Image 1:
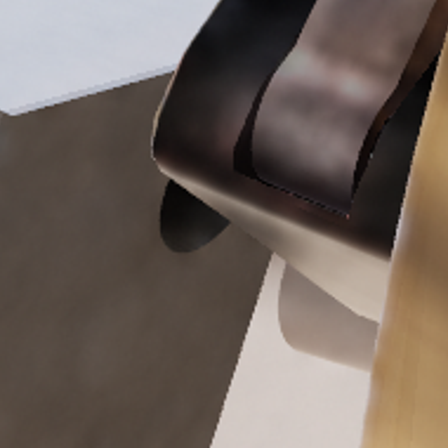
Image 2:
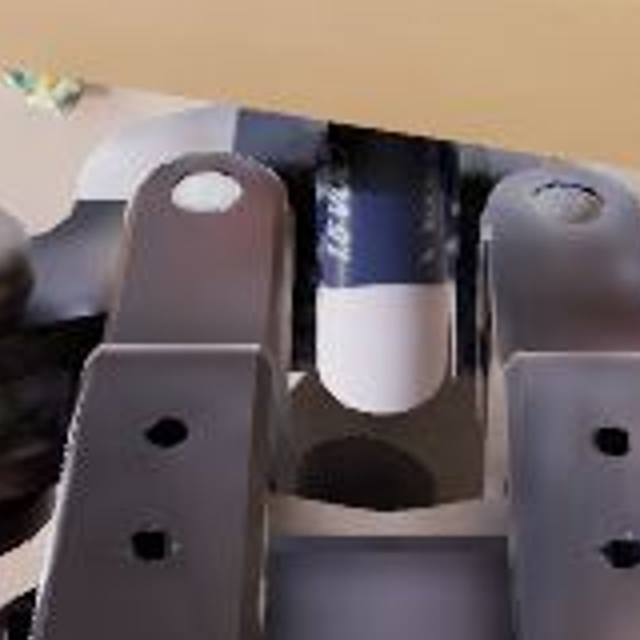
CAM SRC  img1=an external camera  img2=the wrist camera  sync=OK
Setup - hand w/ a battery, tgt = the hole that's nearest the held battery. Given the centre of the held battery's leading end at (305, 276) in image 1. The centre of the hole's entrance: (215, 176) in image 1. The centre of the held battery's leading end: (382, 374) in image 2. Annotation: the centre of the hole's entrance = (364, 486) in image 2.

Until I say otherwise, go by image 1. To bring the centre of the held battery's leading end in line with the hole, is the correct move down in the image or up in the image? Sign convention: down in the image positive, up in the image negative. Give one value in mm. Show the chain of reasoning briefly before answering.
Leading end at (305, 276), hole at (215, 176)
Gap along the axis ≈ 11.2 mm
Pushed straight in, it lands at (215, 223)
Its miss has a component of 40.0 px down in the image
Scale that way ≈ 10.46 px/mm
Offset = 40.0 / 10.46 = 3.8 mm
=> -3.8
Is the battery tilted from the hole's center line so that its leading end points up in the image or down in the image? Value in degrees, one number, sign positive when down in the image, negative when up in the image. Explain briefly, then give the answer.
Leading end at (305, 276)
10 mm back along its center line: (393, 303)
If it were straight, that would be at (386, 324)
The difference has a component of 21.3 px up in the image
At about 10.58 px/mm, that's 21.3 / 10.58 = 2.0 mm
Its back end leans asin(2.0 / 10) = 12° that way, so its leading end points down in the image
=> 12
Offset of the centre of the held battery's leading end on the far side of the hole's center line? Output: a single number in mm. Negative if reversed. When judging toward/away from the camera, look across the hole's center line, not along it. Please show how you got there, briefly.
Image 1: leading end at (305, 276), hole at (215, 176)
Image 2: leading end at (382, 374), hole at (364, 486)
Let g be the gap along the axis, d the offset away from image 1's camera, and s the offset downward in image 1
s ≈ 3.8 mm
In image 1 it looks 12.2 mm out along the axis: 0.89 g + 0.46 d = 12.2
In image 2 it looks -0.5 mm across the axis (right is positive): -0.67 d + 0.74 s = -0.5
Solving: g = 11.2 mm, d = 4.9 mm
=> 4.9
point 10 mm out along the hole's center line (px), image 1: (296, 224)
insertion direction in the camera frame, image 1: [-0.76, -0.45, 0.46]
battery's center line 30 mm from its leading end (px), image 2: (384, 174)
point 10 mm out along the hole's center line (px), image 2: (377, 418)
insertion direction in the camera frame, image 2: [-0.14, 0.83, 0.53]
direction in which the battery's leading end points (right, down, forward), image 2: [-0.01, 0.75, 0.66]
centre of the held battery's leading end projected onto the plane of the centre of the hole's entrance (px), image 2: (367, 449)
